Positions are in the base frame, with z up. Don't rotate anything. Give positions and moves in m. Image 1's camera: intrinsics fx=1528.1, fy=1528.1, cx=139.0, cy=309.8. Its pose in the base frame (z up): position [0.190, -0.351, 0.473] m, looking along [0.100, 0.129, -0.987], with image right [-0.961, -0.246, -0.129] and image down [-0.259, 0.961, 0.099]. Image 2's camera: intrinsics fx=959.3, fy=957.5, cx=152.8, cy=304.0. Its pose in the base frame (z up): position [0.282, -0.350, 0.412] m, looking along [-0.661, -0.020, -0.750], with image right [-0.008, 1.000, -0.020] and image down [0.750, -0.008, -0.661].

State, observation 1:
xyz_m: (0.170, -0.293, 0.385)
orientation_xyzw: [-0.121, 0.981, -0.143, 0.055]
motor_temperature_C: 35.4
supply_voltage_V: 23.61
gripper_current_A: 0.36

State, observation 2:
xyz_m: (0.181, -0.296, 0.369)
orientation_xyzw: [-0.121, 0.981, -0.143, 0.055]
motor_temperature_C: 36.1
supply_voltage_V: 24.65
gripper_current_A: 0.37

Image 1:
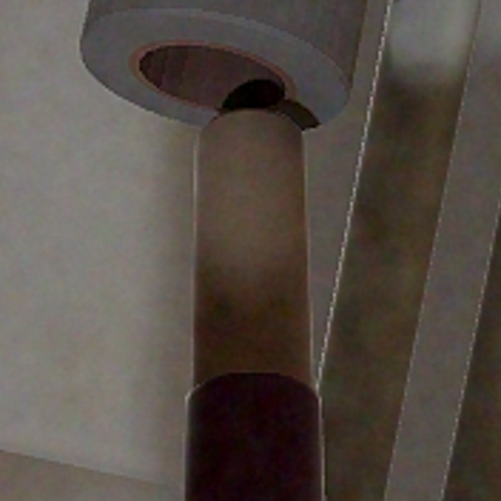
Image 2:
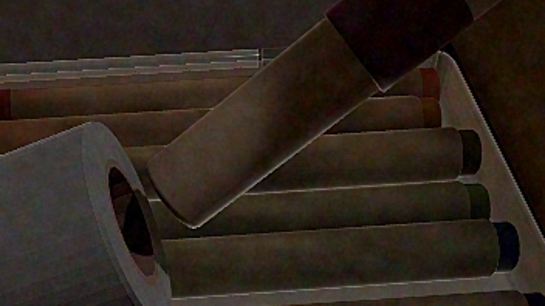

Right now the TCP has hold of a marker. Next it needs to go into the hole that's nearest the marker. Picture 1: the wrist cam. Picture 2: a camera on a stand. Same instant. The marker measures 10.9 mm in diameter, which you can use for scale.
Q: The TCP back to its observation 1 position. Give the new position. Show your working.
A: Now at (0.181, -0.296, 0.369)
Move by (-0.011, 0.003, 0.016)
x: 0.181 - 0.011 = 0.170
y: -0.296 + 0.003 = -0.293
z: 0.369 + 0.016 = 0.385
So: (0.170, -0.293, 0.385)

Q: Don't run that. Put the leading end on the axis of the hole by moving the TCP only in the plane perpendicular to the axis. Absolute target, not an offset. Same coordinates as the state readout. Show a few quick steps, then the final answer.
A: Now at (0.181, -0.296, 0.369)
Move by (0.004, 0.000, 0.002)
x: 0.181 + 0.004 = 0.185
y: -0.296 + 0.000 = -0.296
z: 0.369 + 0.002 = 0.371
So: (0.185, -0.296, 0.371)

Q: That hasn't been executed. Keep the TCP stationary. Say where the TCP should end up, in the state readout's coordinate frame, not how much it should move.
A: (0.181, -0.296, 0.369)
